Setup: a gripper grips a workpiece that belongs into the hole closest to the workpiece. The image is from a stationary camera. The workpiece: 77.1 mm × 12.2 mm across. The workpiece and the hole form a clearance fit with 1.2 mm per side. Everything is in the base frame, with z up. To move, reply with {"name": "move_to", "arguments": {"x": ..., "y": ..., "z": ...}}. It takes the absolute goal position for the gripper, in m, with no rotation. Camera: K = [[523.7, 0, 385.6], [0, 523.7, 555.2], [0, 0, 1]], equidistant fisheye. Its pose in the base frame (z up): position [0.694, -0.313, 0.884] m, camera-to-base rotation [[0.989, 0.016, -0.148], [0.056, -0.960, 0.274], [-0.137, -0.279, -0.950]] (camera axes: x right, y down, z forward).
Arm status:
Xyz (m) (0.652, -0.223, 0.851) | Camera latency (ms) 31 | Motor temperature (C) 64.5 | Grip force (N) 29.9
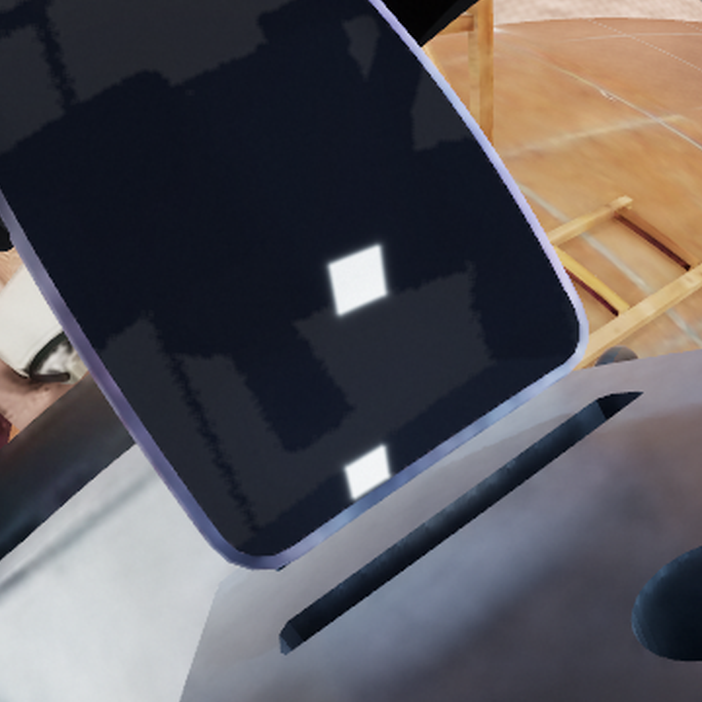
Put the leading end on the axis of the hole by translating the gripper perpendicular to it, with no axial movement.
{"name": "move_to", "arguments": {"x": 0.652, "y": -0.224, "z": 0.852}}

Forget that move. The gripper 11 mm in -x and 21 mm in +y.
{"name": "move_to", "arguments": {"x": 0.641, "y": -0.202, "z": 0.851}}
